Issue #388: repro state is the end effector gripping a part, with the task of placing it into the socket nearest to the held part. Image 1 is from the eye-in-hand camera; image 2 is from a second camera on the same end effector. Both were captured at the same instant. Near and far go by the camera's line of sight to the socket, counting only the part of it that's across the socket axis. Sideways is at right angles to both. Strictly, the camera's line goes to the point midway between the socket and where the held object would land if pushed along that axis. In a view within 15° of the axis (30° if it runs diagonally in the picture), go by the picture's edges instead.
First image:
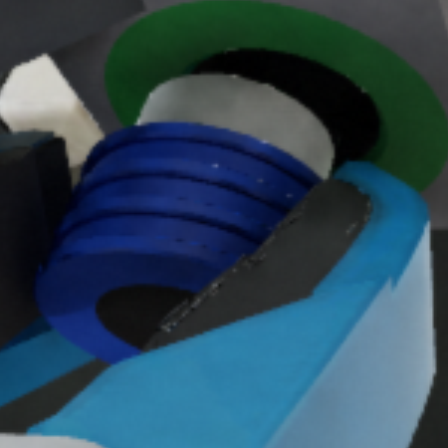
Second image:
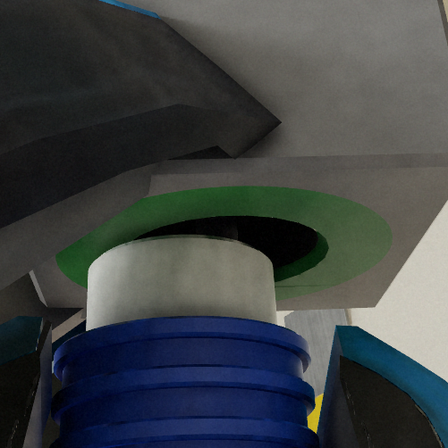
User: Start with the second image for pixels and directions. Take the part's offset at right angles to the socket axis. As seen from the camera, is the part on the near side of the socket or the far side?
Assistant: far
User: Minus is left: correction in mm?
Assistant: 8 mm
